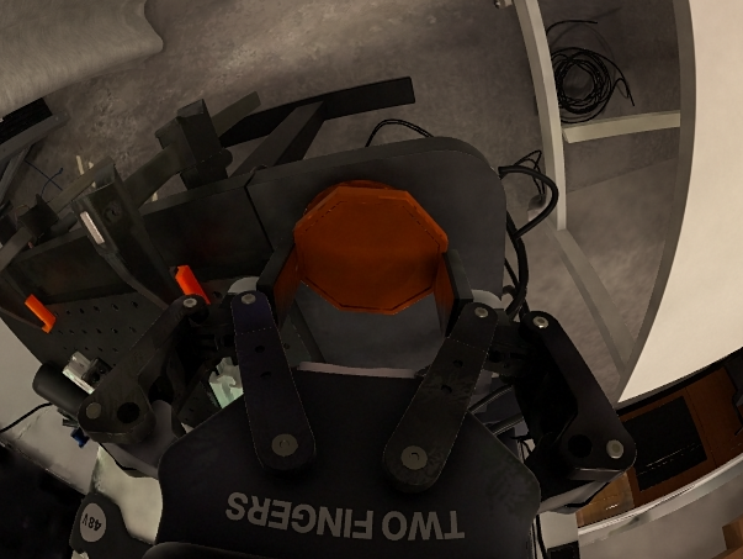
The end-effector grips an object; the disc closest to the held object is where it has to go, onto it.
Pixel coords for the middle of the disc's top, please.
(362, 241)

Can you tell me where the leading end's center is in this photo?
(369, 252)

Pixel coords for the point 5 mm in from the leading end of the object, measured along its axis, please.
(369, 259)

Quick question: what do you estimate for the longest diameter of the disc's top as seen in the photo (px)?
127

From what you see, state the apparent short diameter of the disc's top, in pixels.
104

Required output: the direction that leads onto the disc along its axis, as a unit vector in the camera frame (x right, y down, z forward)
[0.08, -0.63, 0.77]

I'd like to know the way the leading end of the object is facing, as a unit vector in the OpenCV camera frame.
[0.09, -0.63, 0.77]

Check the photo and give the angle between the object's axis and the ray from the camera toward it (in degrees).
37

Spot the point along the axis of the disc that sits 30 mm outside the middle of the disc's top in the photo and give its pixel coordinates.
(358, 279)

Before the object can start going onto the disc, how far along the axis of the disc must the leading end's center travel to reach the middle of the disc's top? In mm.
25.2 mm

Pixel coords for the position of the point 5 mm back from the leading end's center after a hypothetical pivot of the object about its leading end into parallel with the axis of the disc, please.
(369, 259)

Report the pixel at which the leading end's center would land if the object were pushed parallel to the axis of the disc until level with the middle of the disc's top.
(371, 222)

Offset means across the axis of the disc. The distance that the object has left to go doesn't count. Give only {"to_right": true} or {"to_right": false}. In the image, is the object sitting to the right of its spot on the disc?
{"to_right": true}

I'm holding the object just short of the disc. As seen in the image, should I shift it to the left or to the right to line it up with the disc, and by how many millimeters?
To the left, 4.0 mm

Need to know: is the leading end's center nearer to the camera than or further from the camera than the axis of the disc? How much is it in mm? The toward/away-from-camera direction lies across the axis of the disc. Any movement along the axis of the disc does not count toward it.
12.0 mm nearer

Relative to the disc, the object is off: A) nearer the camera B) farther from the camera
A

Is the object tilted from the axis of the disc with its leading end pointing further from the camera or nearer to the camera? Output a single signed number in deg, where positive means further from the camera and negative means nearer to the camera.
0
